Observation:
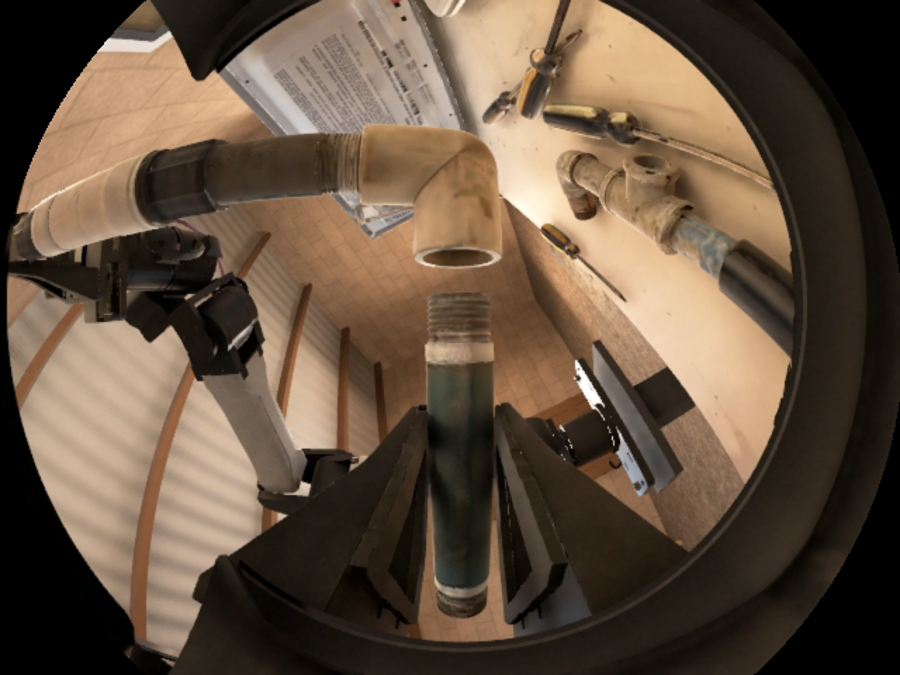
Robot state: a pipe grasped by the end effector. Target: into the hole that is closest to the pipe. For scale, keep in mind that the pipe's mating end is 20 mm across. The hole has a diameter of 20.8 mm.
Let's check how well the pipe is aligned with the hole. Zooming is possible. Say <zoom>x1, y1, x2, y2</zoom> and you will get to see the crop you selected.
<zoom>250, 220, 600, 570</zoom>
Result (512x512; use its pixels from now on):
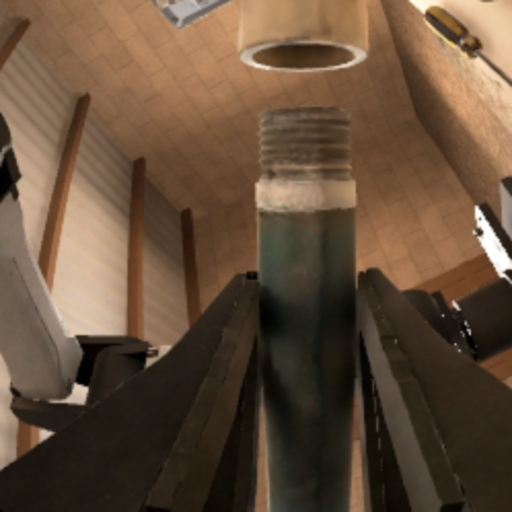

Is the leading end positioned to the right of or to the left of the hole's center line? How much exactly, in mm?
0.1 mm right

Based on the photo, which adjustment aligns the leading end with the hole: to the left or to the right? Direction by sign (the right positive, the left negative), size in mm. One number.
-0.1

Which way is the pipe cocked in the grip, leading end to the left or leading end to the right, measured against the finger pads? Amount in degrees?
0°

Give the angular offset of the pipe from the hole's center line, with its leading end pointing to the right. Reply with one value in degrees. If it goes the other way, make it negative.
0

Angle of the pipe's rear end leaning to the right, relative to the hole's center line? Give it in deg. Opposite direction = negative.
0
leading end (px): x=304, y=113
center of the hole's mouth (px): x=303, y=57
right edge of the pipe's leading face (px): x=351, y=112
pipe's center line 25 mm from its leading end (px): x=306, y=230
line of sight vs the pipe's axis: 82°
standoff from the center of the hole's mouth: 11.4 mm
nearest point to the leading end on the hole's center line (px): x=304, y=111
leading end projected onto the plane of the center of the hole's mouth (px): x=303, y=61
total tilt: 1°
